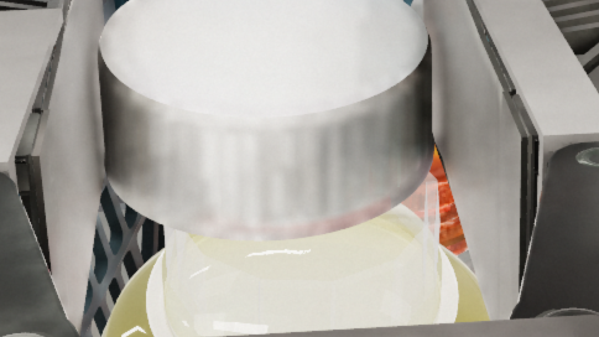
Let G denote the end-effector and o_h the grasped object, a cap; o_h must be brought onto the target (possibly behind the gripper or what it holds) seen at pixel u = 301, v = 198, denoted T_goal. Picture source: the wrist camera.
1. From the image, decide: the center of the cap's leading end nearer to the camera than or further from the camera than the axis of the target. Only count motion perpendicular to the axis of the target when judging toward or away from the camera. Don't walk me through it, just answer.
Further
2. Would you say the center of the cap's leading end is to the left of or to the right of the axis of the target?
Left
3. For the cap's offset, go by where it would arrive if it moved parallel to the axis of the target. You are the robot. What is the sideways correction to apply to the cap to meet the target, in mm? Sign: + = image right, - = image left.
+4 mm
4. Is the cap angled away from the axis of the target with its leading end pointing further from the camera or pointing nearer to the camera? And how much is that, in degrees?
Nearer, 6°
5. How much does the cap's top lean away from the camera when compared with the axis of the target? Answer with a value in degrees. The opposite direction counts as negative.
6
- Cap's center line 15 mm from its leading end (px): (265, 38)
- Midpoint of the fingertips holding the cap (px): (265, 18)
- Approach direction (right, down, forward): [-0.01, 0.83, 0.55]
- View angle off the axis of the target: 52°
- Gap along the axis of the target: 6 mm
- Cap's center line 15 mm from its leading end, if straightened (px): (266, 44)
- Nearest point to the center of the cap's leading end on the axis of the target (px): (301, 158)
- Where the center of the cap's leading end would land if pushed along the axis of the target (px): (270, 190)
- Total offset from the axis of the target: 4 mm
